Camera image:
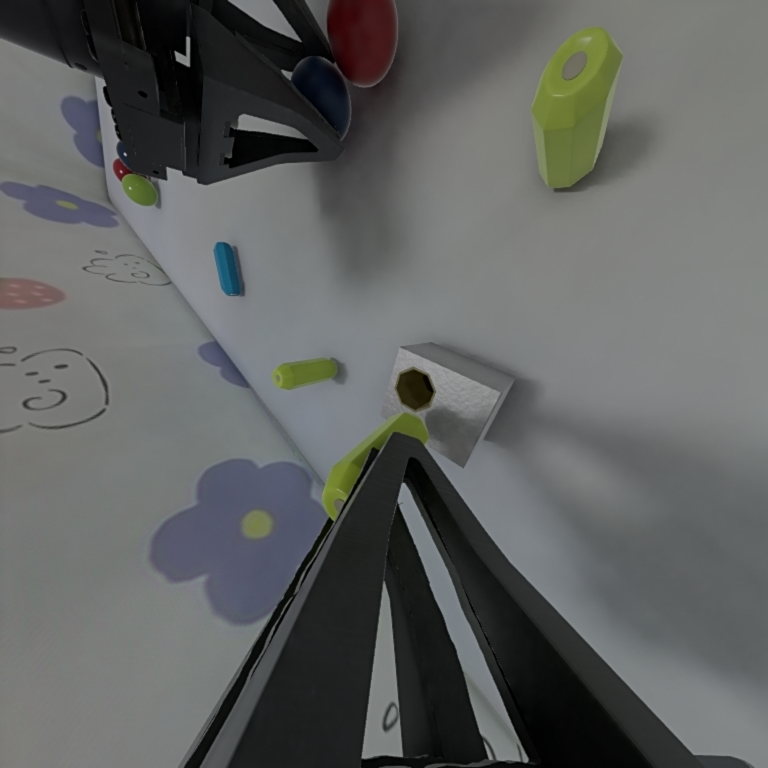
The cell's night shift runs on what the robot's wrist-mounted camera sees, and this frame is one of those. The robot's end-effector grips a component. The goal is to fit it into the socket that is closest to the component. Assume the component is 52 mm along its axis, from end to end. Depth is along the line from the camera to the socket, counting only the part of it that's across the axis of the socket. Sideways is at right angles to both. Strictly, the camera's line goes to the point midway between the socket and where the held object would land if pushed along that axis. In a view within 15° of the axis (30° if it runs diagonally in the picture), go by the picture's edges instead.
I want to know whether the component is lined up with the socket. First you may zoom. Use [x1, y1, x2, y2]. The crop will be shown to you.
[280, 340, 500, 560]
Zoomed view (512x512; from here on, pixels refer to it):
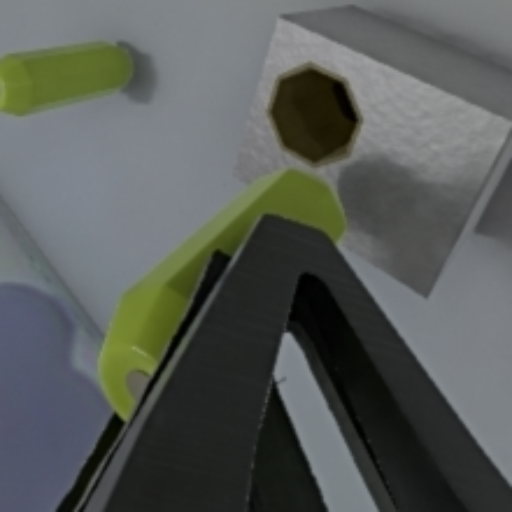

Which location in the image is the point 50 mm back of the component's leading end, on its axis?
(150, 380)

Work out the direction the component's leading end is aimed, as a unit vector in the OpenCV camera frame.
[0.48, -0.28, 0.83]

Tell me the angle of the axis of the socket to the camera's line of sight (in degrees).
31°

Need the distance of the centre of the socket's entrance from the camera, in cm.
12.4 cm

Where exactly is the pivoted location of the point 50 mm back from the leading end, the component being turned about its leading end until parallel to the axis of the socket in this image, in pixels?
(113, 339)

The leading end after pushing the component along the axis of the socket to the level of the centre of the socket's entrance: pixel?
(343, 178)

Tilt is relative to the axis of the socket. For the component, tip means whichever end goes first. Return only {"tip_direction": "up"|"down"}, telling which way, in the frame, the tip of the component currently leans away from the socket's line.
{"tip_direction": "up"}

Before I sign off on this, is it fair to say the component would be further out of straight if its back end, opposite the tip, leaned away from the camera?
No
